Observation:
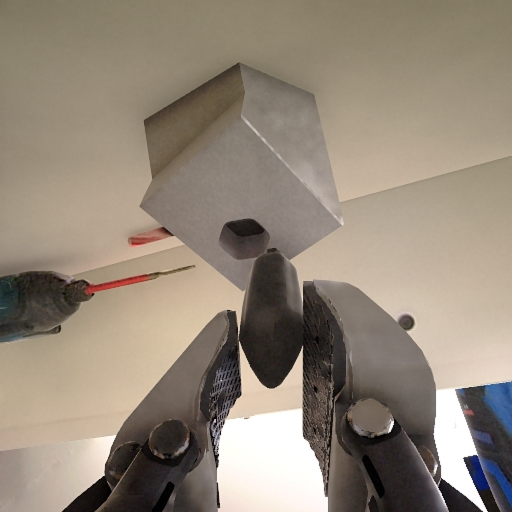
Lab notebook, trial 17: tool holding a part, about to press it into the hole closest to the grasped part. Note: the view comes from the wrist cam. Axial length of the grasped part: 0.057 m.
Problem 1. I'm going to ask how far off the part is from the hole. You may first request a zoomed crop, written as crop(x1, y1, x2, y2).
crop(150, 130, 430, 410)
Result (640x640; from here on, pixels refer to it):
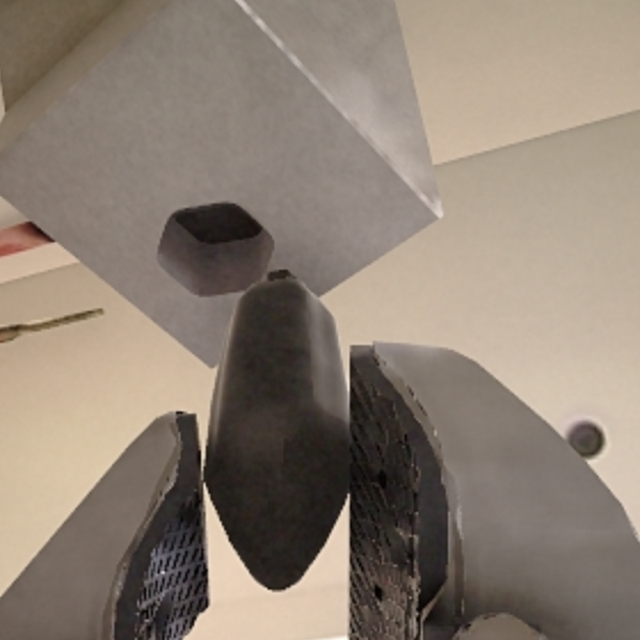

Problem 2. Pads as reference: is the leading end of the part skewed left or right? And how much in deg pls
1° right

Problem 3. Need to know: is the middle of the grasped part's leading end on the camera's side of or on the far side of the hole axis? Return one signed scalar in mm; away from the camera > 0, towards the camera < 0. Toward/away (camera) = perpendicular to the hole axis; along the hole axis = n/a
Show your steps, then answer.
Leading end at [280, 283], hole at [214, 251]
Gap along the axis ≈ 4.3 mm
Pushed straight in, it lands at [280, 267]
Its miss has a component of 11.7 px away from the camera
Scale that way ≈ 5.0 px/mm
Offset = 11.7 / 5.0 = 2.3 mm
Answer: 2.3

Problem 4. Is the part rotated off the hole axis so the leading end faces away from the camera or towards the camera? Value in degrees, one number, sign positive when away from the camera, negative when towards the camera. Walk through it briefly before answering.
Leading end at [280, 283]
50 mm back along its center line: [278, 533]
If it were straight, that would be at [275, 538]
The difference has a component of 4.1 px towards the camera
At about 5.37 px/mm, that's 4.1 / 5.37 = 0.8 mm
Its tail end leans asin(0.8 / 50) = 1° that way, so its leading end points away from the camera
Answer: 1

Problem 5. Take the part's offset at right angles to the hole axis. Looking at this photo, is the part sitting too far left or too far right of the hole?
It's sitting too far right.

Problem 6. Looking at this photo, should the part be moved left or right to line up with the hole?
It should be moved left.
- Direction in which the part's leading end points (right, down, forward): [0.04, -0.60, 0.80]
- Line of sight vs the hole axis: 36°
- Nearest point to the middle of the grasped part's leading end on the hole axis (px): [213, 267]
